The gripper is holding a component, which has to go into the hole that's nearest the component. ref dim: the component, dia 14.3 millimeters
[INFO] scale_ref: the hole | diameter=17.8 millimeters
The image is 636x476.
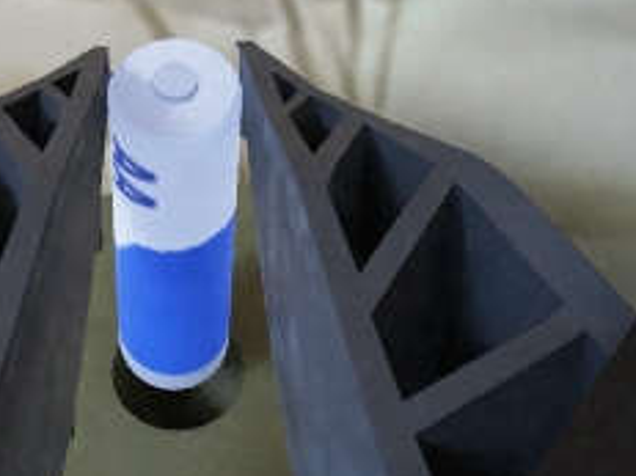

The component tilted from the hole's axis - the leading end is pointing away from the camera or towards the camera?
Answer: away

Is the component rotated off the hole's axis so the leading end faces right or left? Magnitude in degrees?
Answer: left, 1°
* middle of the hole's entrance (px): [178, 369]
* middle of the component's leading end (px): [173, 337]
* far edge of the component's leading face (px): [173, 286]
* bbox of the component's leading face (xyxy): [119, 286, 228, 393]
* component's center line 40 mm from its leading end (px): [174, 140]
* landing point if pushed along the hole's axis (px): [174, 368]
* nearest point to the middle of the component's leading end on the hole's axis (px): [177, 337]
